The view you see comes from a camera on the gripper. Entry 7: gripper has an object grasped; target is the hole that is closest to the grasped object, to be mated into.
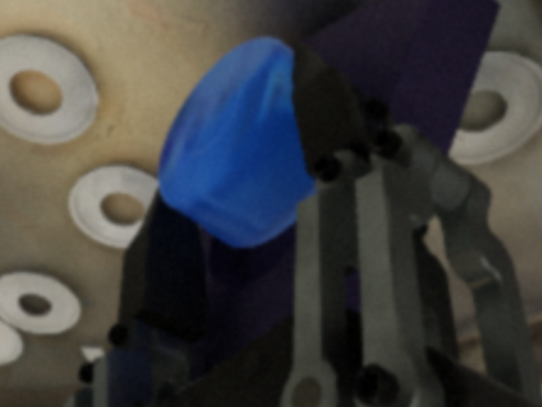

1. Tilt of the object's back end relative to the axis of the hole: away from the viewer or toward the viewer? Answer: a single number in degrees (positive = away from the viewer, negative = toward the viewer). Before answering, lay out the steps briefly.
If it were straight, the object would be seen about 68° from end-on
It's seen about 60° from end-on
Its back end leans 68 - 60 = 8° toward the viewer, so its leading end points away from the viewer
Answer: -8
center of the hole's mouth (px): (267, 201)
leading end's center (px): (275, 159)
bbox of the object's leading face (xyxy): [213, 76, 351, 248]
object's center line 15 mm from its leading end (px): (238, 134)
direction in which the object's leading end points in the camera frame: [0.77, 0.47, 0.44]
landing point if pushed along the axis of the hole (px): (290, 169)
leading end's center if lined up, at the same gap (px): (253, 192)
